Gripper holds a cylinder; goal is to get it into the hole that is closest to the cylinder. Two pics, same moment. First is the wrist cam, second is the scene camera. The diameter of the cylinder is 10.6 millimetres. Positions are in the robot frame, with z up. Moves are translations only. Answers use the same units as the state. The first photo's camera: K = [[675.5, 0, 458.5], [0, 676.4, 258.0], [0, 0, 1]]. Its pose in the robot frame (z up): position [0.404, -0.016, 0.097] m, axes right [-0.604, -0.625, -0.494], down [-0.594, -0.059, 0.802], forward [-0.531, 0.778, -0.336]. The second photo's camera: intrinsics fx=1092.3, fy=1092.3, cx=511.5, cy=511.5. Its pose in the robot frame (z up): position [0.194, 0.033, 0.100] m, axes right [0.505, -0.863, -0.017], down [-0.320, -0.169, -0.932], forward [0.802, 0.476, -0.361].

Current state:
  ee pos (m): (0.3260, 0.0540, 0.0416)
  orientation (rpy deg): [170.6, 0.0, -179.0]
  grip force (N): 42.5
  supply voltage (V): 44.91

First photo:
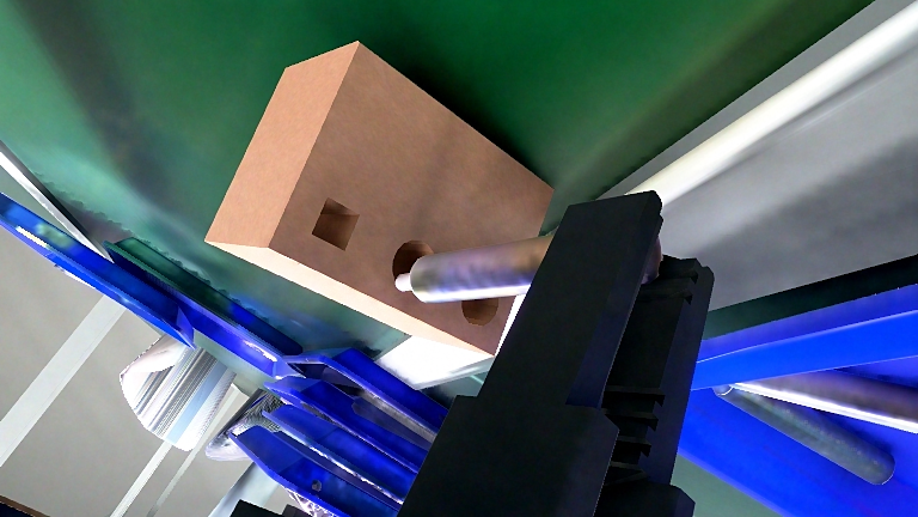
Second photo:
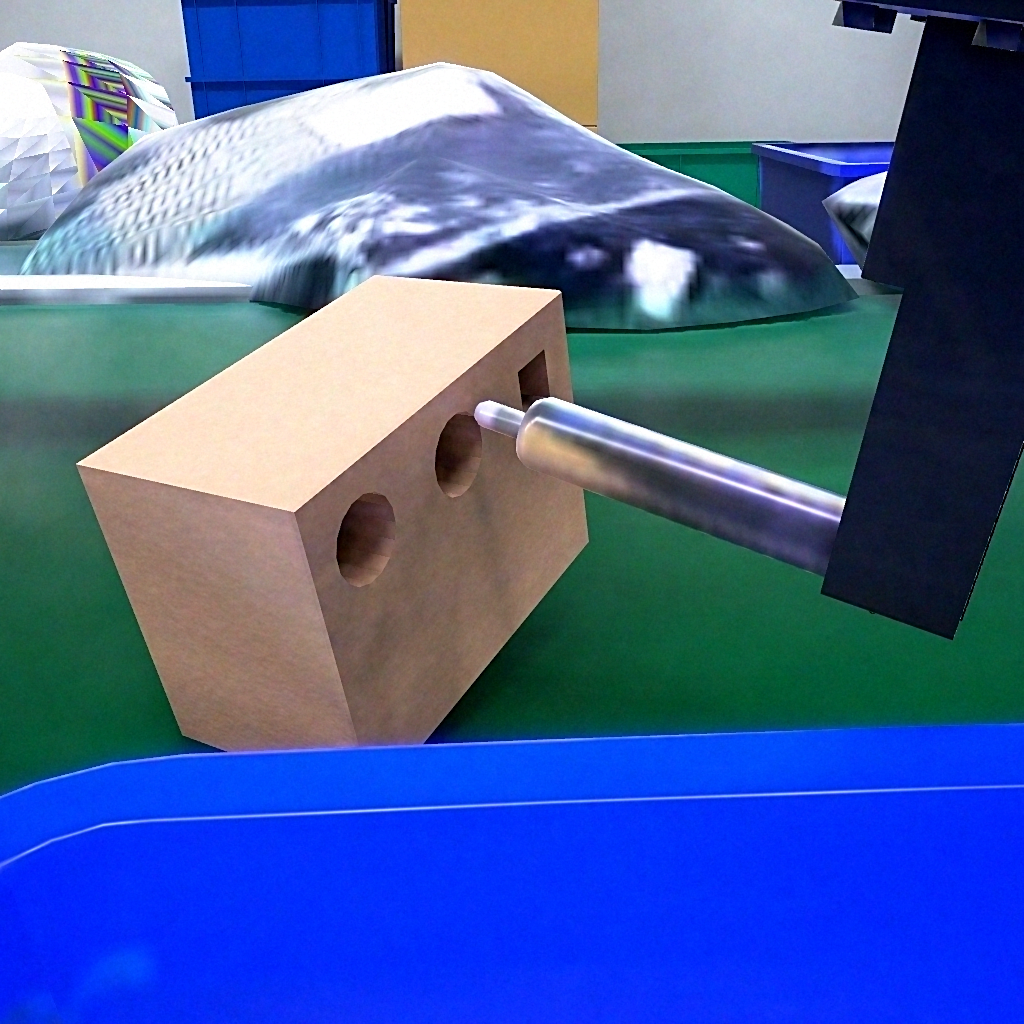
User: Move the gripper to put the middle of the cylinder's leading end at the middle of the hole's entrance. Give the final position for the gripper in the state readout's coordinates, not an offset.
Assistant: (0.3236, 0.0562, 0.0352)

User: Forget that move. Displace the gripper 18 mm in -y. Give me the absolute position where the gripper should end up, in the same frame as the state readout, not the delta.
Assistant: (0.3260, 0.0360, 0.0416)

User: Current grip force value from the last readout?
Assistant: 42.5 N
